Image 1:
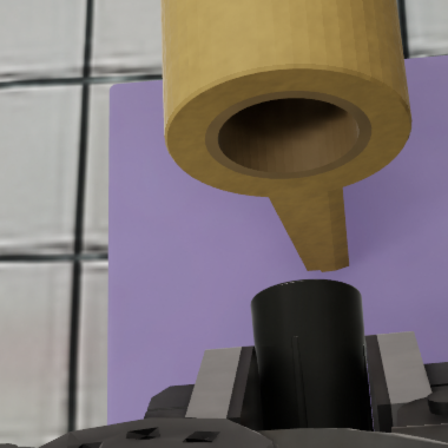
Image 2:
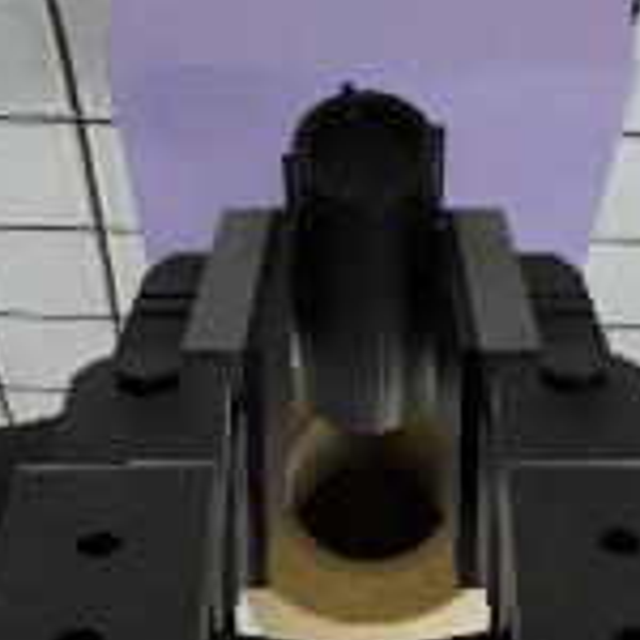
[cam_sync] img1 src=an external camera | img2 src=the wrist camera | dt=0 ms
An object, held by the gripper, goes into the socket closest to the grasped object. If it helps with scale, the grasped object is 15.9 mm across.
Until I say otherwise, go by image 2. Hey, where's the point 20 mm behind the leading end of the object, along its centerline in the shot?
x=365, y=274

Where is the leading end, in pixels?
x=365, y=372

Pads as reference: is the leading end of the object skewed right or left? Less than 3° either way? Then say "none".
none

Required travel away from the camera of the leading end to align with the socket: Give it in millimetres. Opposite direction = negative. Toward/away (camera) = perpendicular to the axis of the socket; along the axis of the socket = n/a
-2.9

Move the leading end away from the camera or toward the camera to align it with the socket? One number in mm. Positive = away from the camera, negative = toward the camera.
-2.9

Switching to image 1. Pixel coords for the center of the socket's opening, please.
x=288, y=136

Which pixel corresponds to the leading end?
x=305, y=299

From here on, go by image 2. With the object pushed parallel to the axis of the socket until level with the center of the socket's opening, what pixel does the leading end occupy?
x=365, y=457

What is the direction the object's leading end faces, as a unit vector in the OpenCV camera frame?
[-0.01, 0.63, 0.78]

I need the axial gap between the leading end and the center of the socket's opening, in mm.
25.5 mm

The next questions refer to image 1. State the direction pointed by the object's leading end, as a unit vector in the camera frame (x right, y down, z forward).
[-0.05, -0.85, 0.52]

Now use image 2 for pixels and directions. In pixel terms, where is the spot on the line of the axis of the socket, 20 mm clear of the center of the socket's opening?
x=370, y=415

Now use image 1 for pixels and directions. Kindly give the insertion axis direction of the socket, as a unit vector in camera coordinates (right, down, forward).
[-0.03, -0.80, 0.59]

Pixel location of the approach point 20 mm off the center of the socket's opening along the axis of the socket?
x=297, y=255

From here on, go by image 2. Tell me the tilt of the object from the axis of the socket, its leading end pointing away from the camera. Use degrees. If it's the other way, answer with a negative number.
-5

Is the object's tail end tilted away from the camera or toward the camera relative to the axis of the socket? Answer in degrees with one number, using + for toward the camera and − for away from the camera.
-5

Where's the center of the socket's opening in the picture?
x=370, y=479

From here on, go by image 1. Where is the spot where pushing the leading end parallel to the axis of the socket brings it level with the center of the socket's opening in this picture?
x=293, y=146

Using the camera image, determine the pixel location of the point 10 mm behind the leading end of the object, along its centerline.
x=311, y=367

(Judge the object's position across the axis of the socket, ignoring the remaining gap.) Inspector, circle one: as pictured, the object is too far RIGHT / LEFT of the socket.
Right
